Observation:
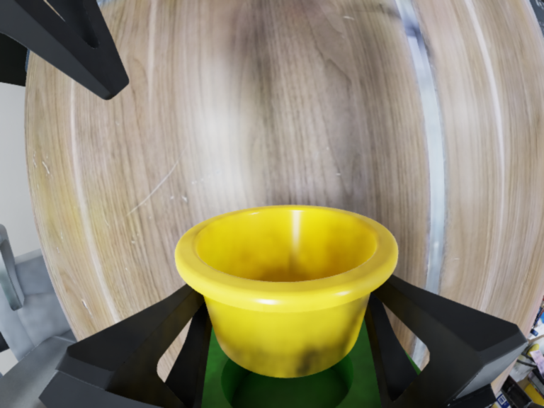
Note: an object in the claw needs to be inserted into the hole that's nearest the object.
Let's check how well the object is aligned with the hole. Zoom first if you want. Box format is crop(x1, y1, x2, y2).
crop(150, 118, 440, 408)
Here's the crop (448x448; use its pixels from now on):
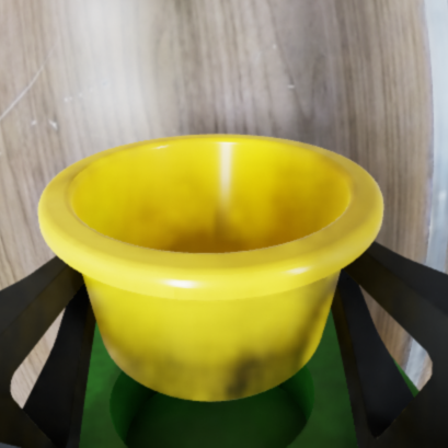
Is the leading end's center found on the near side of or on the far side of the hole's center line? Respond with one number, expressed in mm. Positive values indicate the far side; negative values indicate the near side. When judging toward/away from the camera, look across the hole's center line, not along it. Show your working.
Leading end at [211, 318], hole at [210, 390]
Gap along the axis ≈ 35.4 mm
Pushed straight in, it lands at [219, 391]
Its miss has a component of 1.6 px to the near side
Scale that way ≈ 1.96 px/mm
Offset = 1.6 / 1.96 = 0.8 mm
=> -0.8
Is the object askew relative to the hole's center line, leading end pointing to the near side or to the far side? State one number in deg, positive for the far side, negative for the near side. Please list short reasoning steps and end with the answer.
If it were straight, the object would be seen about 52° from end-on
It's seen about 48° from end-on
Its back end leans 52 - 48 = 4° to the near side, so its leading end points to the far side
=> 4
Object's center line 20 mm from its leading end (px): [211, 266]
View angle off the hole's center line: 42°
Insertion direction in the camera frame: [0.11, 0.98, 0.17]
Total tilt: 6°
